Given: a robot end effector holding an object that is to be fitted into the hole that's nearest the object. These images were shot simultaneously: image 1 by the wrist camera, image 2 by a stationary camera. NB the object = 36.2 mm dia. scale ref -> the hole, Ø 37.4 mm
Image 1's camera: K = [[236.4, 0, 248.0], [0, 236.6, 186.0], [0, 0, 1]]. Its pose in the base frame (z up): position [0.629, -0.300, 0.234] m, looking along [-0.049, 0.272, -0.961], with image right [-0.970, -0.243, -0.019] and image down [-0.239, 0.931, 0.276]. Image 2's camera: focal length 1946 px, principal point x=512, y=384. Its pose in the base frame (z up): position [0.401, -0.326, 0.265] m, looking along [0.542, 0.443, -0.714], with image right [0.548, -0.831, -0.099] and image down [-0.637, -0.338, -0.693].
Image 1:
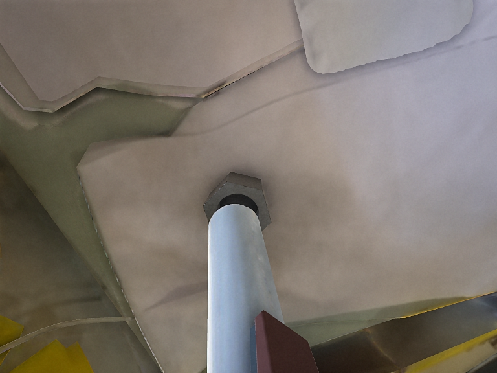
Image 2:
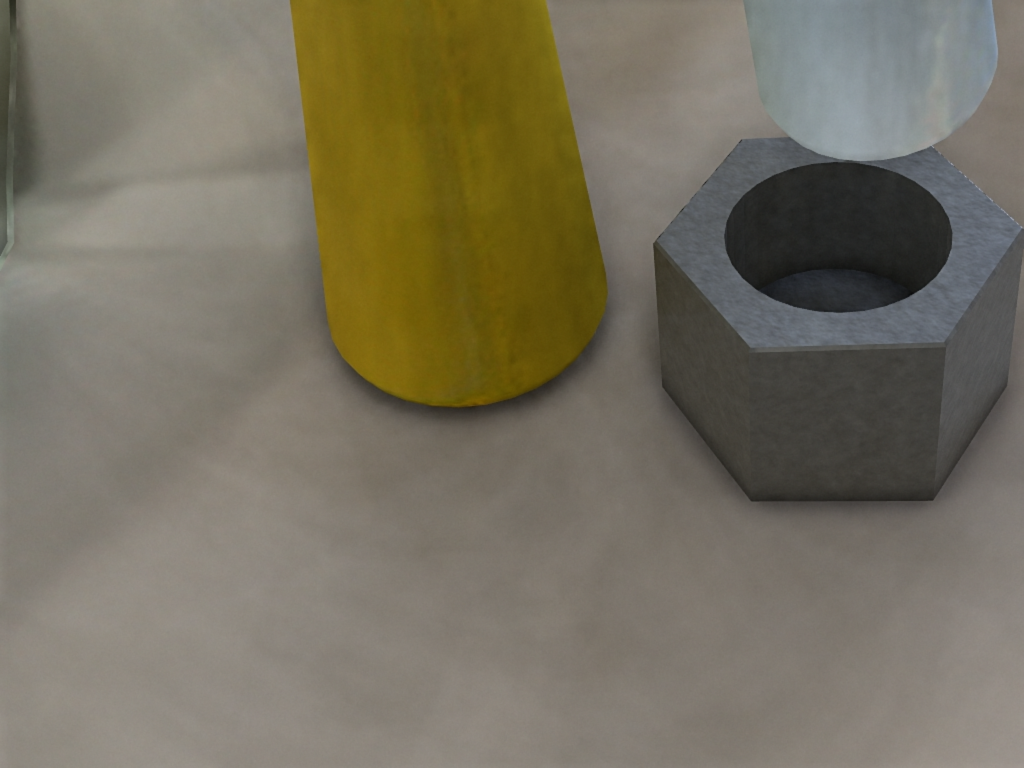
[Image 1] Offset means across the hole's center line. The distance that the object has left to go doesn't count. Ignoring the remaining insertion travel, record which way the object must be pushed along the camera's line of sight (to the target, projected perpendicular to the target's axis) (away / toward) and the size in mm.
Away, 5.5 mm
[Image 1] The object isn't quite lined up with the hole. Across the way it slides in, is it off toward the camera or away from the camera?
toward
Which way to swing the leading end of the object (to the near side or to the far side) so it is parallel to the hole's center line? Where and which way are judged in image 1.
Far side
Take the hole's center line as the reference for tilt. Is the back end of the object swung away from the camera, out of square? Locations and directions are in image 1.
Yes
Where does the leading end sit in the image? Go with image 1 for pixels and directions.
x=234, y=224
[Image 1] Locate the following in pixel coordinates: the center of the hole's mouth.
x=237, y=214
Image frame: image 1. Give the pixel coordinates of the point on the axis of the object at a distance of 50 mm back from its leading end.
x=239, y=274
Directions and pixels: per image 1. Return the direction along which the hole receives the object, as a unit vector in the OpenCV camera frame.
[0.02, -0.28, 0.96]
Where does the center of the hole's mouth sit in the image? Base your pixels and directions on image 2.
x=837, y=234
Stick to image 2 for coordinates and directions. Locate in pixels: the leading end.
x=878, y=82
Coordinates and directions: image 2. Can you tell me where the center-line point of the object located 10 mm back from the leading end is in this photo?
x=871, y=34
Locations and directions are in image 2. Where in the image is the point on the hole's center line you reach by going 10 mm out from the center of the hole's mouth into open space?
x=838, y=188
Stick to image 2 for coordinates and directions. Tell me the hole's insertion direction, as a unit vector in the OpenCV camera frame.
[0.10, 0.69, 0.71]
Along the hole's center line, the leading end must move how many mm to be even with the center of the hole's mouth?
32.3 mm
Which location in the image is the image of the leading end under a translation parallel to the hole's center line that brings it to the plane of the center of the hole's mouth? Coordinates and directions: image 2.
x=871, y=238
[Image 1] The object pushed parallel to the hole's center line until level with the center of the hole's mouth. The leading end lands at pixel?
x=237, y=208
